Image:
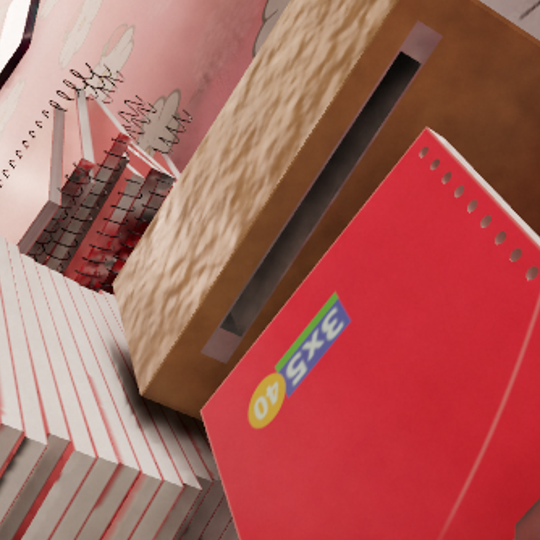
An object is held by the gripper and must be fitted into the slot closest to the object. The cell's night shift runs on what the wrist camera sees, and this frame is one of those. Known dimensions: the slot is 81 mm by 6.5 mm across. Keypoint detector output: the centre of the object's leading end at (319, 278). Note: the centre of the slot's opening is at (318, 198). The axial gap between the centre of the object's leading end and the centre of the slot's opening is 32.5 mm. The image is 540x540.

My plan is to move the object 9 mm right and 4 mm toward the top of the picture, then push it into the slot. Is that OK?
No. Swing the object's rear end 3 deg toward the top of the picture, pivoting on its leading end. Roll it 4 deg counterclockwise, as seen from its rear end. Then make that move, and guide it straight in.
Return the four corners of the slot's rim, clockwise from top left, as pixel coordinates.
(400, 50), (421, 63), (241, 337), (219, 327)
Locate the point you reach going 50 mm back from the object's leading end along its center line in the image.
(398, 421)
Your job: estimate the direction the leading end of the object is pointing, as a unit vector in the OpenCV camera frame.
[-0.25, -0.40, 0.88]
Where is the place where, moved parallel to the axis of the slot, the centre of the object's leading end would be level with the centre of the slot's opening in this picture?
(281, 217)
